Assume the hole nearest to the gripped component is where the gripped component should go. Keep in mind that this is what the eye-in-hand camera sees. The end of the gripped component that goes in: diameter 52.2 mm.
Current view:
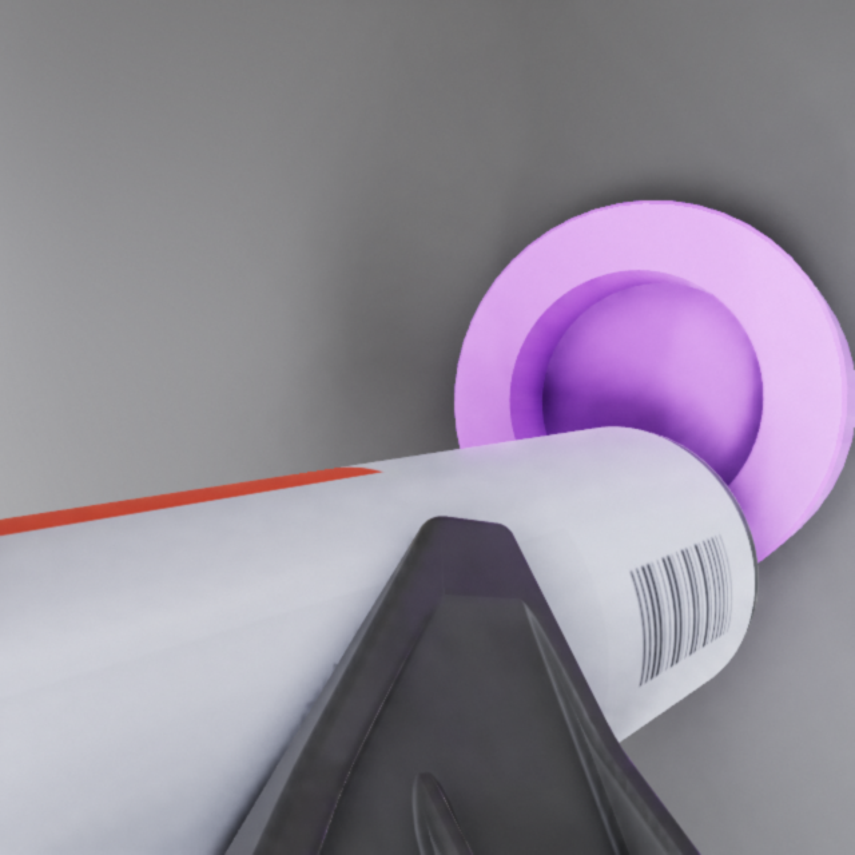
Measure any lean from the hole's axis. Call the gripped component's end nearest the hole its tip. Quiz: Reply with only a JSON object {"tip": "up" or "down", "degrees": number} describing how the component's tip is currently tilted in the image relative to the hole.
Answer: {"tip": "up", "degrees": 2}
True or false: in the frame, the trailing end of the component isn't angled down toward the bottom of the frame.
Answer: False
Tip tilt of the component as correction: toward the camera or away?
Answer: As correction, the tip should be tilted 13° away from the camera.
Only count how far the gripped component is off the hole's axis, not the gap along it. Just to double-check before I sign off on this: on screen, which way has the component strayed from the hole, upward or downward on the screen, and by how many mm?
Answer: Downward, 31.6 mm
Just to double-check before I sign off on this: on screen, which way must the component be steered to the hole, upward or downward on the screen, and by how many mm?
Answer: Upward, 31.6 mm
